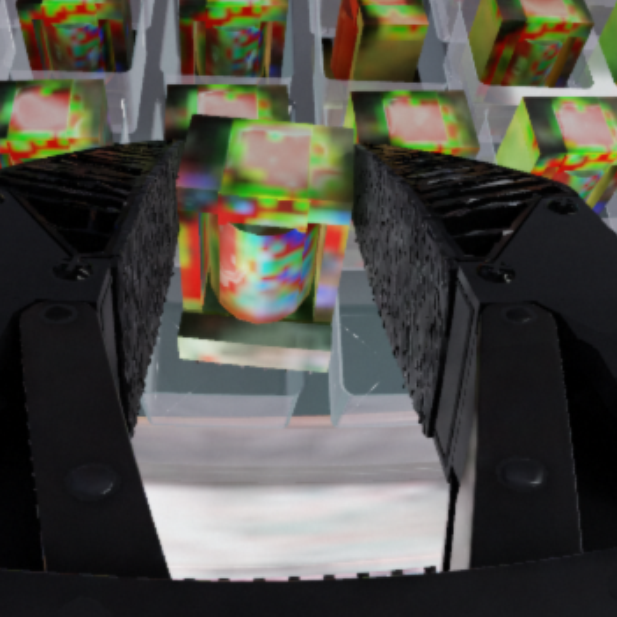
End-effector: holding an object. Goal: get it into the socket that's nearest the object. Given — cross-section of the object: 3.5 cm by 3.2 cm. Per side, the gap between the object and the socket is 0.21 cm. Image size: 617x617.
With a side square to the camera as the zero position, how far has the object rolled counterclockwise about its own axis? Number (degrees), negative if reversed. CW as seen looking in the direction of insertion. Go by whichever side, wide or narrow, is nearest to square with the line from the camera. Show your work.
Across its leading end, its midline runs from (204, 307) to (314, 317)
Square to the camera, that would run from (204, 309) to (314, 315)
So it's rolled about 3° clockwise
Answer: -3

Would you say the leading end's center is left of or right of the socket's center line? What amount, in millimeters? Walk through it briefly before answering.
Leading end at (259, 313), socket at (219, 315)
Gap along the axis ≈ 3.8 mm
Pushed straight in, it lands at (258, 319)
Its miss has a component of 39.8 px right
Scale that way ≈ 4.2 px/mm
Offset = 39.8 / 4.2 = 9.5 mm
Answer: right, 9.5 mm

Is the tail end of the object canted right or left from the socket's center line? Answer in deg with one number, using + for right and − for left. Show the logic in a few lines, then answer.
Leading end at (259, 313)
50 mm back along its center line: (267, 163)
If it were straight, that would be at (271, 197)
The difference has a component of 4.0 px left
At about 5.43 px/mm, that's 4.0 / 5.43 = 0.7 mm
Its tail end leans asin(0.7 / 50) = 1° that way, so its leading end points right
Answer: -1

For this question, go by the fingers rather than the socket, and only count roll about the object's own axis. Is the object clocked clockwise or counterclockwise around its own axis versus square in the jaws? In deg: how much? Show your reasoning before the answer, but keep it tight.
Across its leading end, its midline runs from (204, 307) to (314, 317)
Square in the fingers, that would run from (204, 312) to (314, 313)
So it's rolled about 6° clockwise
Answer: clockwise, 6°

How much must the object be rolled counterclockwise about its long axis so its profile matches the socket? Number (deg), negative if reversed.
6

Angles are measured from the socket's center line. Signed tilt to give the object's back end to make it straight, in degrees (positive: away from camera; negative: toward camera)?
-9°

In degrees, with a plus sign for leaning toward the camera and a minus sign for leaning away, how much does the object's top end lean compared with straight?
-9°
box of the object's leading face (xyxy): [195, 256, 317, 374]
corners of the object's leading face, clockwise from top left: (212, 256), (317, 266), (311, 374), (195, 363)
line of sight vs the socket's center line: 25°
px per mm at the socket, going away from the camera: 3.8
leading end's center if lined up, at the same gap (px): (219, 309)
